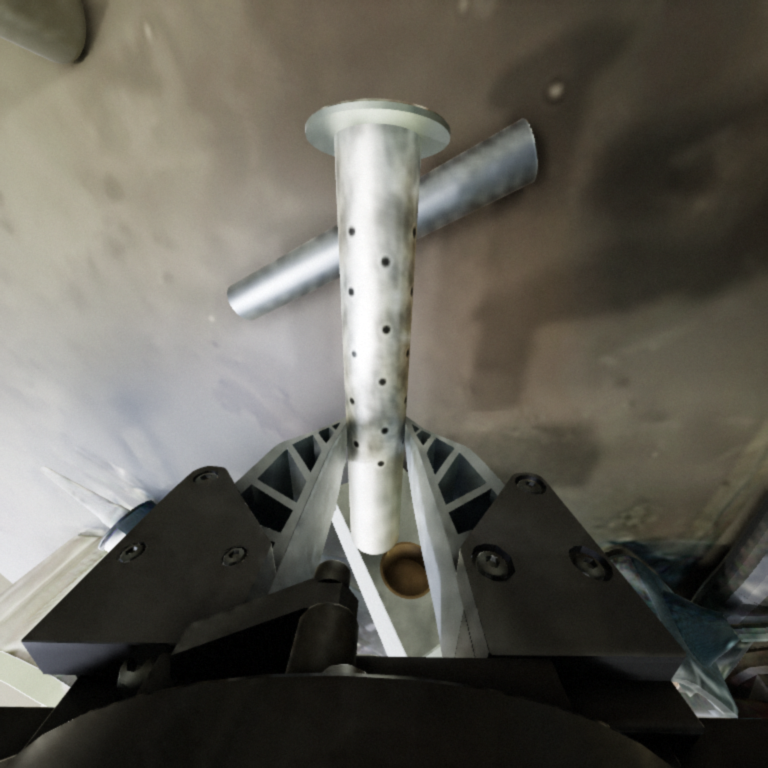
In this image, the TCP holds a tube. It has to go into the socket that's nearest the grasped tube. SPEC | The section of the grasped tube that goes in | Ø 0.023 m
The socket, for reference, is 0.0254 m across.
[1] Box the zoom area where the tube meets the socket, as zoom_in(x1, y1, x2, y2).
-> zoom_in(200, 360, 500, 660)
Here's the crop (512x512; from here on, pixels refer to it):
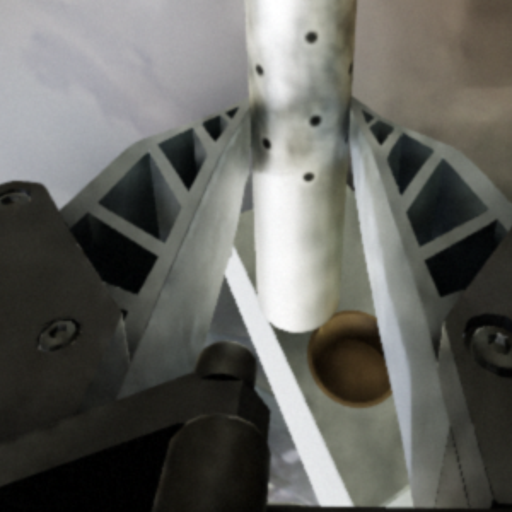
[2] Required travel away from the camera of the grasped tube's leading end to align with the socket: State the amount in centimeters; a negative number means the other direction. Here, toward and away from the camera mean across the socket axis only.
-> -0.2
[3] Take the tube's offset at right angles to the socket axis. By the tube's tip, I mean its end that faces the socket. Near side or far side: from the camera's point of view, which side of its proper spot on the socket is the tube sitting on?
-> Far side
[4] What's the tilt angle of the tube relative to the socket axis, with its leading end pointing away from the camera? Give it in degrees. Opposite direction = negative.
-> -2
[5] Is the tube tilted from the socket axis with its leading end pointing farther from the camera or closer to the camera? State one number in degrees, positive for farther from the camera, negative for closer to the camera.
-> -2
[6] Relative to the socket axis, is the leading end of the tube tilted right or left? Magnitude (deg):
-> 1° right
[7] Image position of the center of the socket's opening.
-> (354, 354)
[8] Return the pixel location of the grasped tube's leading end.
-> (298, 293)
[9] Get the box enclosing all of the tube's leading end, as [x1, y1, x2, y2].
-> [257, 260, 339, 332]
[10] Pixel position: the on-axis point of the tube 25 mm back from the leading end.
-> (299, 226)
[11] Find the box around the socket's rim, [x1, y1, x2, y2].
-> [311, 314, 398, 402]
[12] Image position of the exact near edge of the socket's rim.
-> (353, 402)
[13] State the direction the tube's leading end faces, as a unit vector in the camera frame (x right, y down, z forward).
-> [-0.02, 0.91, 0.41]
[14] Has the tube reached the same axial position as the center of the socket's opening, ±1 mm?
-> No
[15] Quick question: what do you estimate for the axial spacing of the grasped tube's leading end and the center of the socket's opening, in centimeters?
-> 2.1
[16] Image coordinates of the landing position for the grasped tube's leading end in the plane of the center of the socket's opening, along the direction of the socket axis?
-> (297, 339)
